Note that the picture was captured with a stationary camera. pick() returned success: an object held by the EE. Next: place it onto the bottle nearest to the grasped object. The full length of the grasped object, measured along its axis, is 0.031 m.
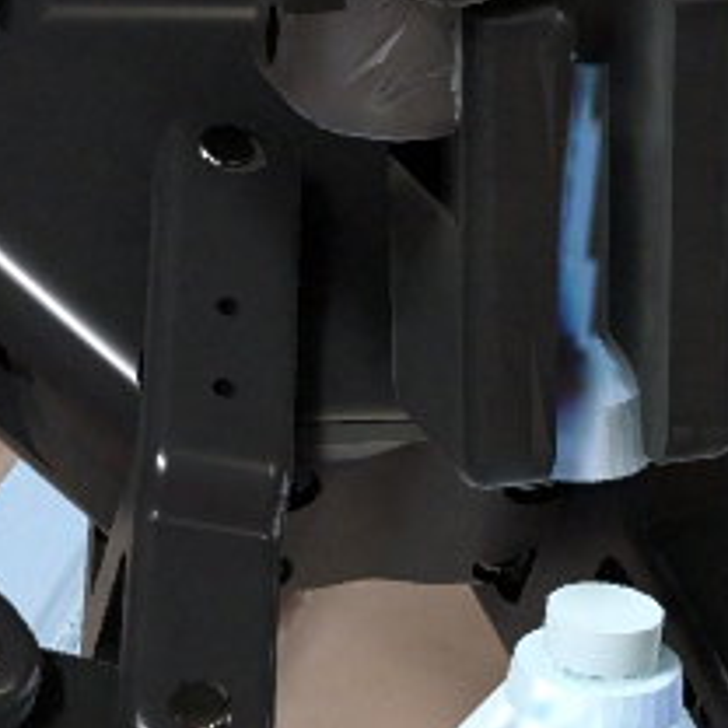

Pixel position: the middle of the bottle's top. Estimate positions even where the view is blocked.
(605, 607)
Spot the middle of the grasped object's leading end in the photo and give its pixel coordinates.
(570, 449)
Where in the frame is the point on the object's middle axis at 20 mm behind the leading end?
(585, 205)
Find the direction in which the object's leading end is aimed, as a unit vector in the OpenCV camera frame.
[-0.08, 0.92, 0.38]
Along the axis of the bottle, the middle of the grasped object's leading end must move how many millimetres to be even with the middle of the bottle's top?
9.6 mm
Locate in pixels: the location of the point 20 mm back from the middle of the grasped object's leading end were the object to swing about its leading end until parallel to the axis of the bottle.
(600, 209)
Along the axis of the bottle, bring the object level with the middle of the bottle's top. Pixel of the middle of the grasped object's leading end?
(556, 561)
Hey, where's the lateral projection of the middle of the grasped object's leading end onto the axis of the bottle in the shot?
(620, 495)
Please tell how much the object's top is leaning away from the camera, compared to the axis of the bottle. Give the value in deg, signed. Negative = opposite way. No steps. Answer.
2
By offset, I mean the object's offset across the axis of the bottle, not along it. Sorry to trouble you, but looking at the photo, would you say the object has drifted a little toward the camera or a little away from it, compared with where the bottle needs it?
away
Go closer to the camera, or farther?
Closer.
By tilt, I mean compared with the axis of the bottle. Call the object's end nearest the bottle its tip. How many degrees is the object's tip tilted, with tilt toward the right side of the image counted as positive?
3°
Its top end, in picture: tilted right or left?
left
